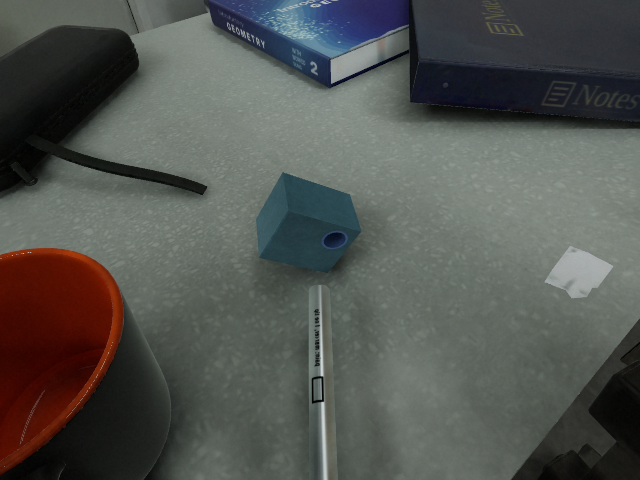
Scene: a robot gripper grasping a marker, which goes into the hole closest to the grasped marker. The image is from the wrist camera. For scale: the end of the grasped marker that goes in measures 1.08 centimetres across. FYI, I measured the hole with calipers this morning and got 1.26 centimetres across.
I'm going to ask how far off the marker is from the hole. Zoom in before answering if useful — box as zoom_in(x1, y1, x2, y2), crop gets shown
zoom_in(220, 220, 400, 400)
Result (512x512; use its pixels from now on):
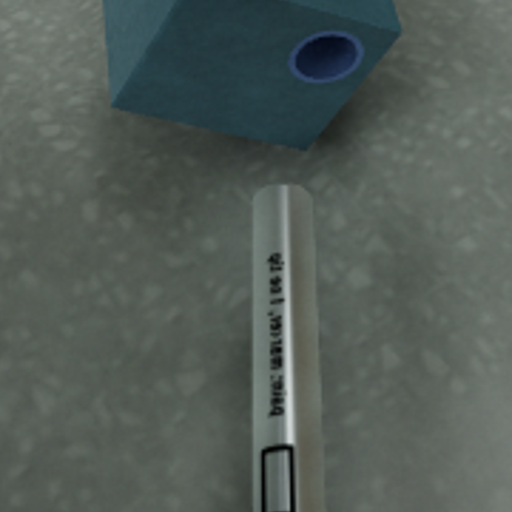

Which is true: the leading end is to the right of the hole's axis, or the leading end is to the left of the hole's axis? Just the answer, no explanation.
Left

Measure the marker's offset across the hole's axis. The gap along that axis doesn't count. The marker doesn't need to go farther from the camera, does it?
Yes, it does.

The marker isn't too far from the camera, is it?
No, it isn't.

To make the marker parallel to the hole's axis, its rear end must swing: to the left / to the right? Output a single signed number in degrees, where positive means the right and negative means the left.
8
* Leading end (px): (282, 197)
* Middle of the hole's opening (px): (326, 57)
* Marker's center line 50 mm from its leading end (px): (289, 473)
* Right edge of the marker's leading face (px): (312, 193)
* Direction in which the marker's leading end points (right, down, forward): [-0.02, -0.75, 0.67]
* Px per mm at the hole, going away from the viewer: 3.3
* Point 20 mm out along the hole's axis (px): (345, 134)
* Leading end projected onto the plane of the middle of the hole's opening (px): (256, 62)
